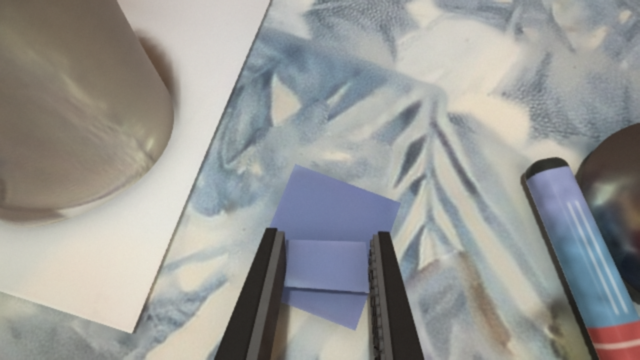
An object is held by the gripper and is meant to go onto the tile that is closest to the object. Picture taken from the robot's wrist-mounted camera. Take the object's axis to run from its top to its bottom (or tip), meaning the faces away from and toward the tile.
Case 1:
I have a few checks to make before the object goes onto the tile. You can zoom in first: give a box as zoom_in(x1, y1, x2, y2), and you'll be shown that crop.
zoom_in(110, 0, 470, 360)
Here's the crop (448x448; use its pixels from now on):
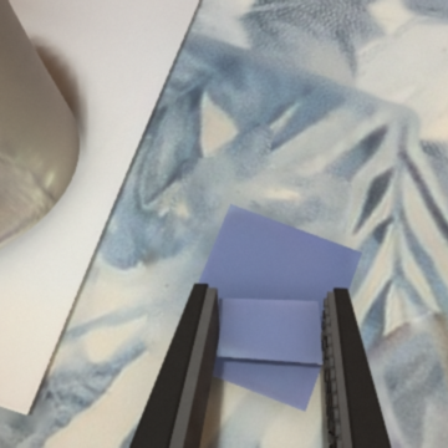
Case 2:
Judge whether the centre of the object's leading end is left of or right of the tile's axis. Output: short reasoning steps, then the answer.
Bottom at (271, 331), tile at (268, 300)
Gap along the axis ≈ 9.9 mm
Pushed straight on, it lands at (271, 335)
Its miss has a component of 3.5 px right
Scale that way ≈ 2.74 px/mm
Offset = 3.5 / 2.74 = 1.3 mm
Answer: right
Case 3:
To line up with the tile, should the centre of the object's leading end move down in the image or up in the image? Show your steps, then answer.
Bottom at (271, 331), tile at (268, 300)
Gap along the axis ≈ 9.9 mm
Pushed straight on, it lands at (271, 335)
Its miss has a component of 34.3 px down in the image
Scale that way ≈ 2.75 px/mm
Offset = 34.3 / 2.75 = 12.5 mm
Answer: up
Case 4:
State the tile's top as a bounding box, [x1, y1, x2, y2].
[165, 203, 363, 415]
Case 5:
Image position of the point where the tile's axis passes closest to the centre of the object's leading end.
(267, 295)
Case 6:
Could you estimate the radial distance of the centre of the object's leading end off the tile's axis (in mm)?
12.5
